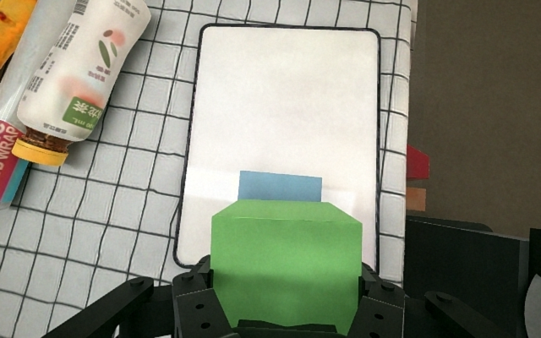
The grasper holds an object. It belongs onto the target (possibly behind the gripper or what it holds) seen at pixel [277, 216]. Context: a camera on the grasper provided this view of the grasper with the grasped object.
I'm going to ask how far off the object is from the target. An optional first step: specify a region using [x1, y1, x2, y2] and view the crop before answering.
[110, 38, 410, 338]
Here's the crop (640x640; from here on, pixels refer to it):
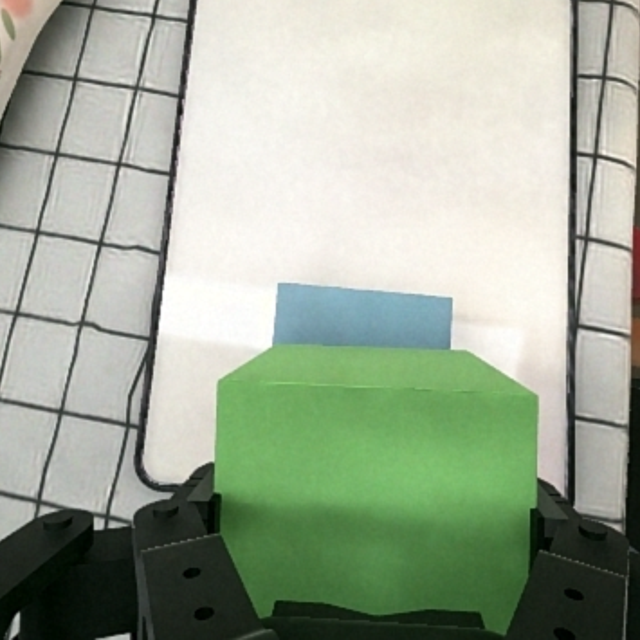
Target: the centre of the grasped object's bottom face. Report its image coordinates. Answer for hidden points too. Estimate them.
(368, 441)
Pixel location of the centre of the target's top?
(357, 379)
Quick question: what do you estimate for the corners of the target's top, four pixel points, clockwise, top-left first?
(276, 280), (455, 295), (444, 485), (257, 466)
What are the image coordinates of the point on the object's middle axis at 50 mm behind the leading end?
(370, 503)
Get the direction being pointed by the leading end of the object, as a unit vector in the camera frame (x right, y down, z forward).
[0.05, 0.02, 1.00]
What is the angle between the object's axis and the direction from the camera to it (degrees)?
18°
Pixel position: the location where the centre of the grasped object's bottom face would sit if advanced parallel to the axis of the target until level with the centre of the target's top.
(368, 438)
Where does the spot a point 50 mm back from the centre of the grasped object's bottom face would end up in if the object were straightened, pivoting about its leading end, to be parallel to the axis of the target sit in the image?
(371, 482)
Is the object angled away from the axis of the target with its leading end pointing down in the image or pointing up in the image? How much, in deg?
up, 6°
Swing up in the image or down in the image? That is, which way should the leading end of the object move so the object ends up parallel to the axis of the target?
down
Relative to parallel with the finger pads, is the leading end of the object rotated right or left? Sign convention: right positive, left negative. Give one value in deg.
0
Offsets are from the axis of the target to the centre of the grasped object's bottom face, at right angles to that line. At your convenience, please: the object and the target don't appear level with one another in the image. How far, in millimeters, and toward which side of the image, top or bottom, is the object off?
Toward the bottom, 21.9 mm
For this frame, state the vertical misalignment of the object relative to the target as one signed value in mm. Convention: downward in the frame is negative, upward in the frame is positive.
-21.9 mm
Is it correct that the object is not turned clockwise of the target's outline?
Yes
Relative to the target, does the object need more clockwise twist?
Yes.
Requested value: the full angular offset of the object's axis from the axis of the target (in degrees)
6°
